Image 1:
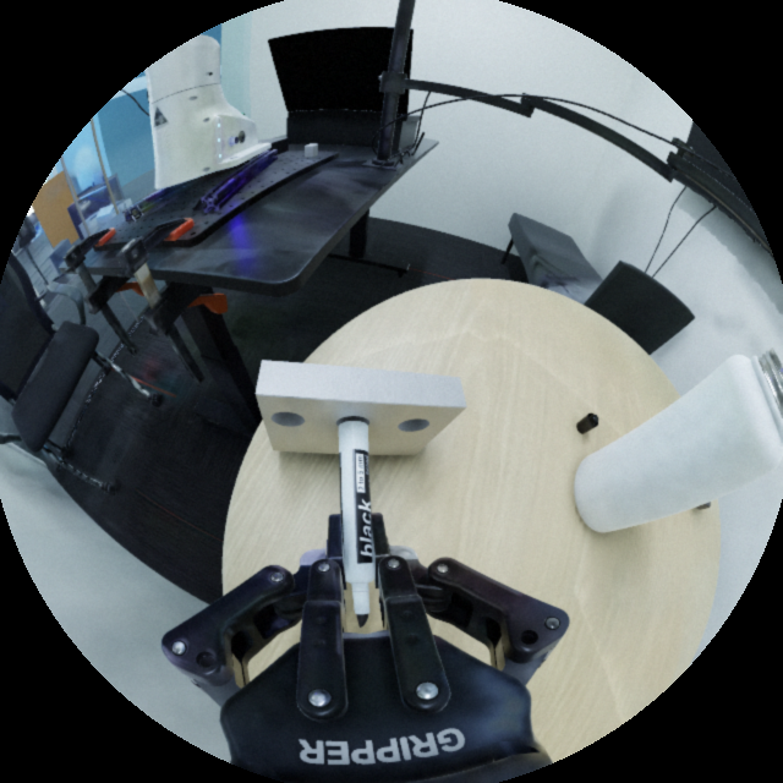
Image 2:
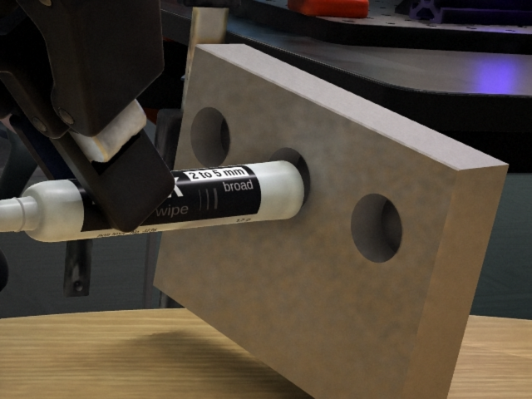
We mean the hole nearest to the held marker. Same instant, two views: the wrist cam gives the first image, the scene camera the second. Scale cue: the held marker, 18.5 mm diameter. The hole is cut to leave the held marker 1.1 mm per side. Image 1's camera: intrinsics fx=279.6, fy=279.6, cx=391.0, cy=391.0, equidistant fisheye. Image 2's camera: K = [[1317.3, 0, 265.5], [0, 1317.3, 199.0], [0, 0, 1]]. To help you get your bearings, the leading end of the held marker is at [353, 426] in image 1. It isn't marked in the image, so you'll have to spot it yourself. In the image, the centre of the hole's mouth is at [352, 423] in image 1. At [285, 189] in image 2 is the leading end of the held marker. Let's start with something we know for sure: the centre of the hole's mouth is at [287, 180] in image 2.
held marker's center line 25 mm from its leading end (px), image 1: [354, 465]
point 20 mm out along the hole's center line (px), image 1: [353, 454]
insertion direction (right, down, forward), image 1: [-0.08, -0.86, 0.50]
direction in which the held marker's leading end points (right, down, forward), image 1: [-0.07, -0.86, 0.51]
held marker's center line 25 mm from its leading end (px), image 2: [224, 195]
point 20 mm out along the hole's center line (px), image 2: [239, 185]
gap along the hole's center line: 1 mm
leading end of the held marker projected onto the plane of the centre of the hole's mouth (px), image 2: [287, 189]
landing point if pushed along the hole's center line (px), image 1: [353, 425]
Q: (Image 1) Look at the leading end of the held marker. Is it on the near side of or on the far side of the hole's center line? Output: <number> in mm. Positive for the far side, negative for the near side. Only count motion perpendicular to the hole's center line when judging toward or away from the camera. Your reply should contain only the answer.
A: 3
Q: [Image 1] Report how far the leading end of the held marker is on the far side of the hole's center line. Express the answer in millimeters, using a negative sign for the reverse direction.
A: 3
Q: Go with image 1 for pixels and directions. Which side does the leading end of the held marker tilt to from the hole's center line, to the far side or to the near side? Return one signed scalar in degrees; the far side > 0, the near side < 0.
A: 1
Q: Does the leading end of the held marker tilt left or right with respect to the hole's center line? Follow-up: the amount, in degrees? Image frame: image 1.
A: 1° right
